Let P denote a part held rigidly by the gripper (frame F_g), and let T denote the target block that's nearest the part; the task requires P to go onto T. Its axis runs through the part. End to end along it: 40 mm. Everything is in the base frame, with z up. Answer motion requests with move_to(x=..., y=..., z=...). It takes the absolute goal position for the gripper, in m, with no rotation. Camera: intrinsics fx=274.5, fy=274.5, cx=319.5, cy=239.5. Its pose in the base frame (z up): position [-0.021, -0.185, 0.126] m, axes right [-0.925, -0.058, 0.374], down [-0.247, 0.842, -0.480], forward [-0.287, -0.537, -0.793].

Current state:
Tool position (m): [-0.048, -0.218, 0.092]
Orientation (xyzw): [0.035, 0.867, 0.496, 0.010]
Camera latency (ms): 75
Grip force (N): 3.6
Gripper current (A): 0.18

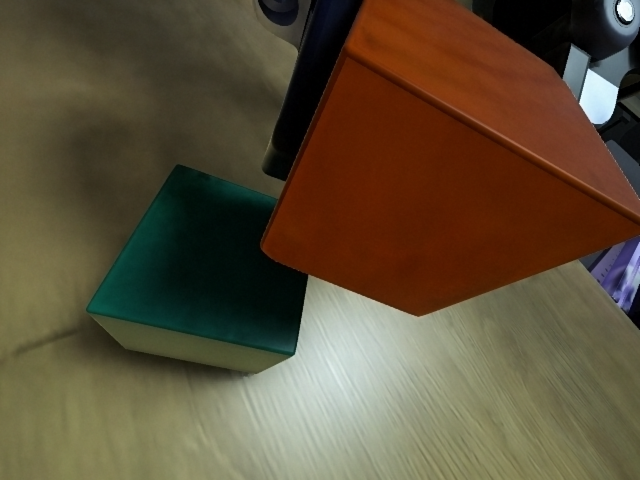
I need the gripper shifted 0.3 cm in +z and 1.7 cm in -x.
move_to(x=-0.065, y=-0.218, z=0.095)
